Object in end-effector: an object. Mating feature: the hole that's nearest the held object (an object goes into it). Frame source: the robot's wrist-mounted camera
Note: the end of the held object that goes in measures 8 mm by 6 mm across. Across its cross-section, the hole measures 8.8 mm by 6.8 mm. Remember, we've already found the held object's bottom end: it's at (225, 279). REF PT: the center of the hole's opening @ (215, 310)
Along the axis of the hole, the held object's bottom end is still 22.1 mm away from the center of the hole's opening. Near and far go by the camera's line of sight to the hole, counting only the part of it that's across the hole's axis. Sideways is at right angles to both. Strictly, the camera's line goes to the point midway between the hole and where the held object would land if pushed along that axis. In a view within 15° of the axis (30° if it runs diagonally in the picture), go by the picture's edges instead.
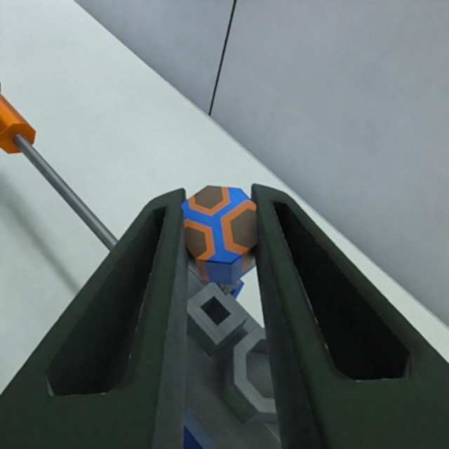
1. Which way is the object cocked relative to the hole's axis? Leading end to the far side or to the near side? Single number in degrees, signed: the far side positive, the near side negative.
18.8
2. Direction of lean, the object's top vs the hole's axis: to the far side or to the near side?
near side
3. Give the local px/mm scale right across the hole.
3.0
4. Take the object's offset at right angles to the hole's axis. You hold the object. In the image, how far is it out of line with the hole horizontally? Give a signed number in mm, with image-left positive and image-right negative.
+1 mm
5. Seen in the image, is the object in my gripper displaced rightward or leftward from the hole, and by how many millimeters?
Leftward, 1 mm
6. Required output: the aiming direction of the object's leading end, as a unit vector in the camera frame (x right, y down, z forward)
[0.03, 0.39, 0.92]
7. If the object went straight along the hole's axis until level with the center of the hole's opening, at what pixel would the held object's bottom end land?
(210, 310)
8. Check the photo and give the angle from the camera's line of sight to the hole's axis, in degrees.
26.9
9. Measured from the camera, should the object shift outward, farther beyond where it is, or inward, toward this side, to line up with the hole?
Outward
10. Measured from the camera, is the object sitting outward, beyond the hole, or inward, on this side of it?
Inward
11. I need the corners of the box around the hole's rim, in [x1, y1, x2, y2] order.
[199, 295, 231, 326]
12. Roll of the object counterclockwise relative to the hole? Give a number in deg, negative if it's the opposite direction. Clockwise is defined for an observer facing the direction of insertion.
-4.9
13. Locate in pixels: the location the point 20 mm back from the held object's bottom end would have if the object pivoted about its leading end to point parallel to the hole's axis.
(242, 241)
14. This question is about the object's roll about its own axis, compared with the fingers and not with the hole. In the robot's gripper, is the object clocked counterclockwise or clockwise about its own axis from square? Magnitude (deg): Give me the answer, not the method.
34.8° counterclockwise
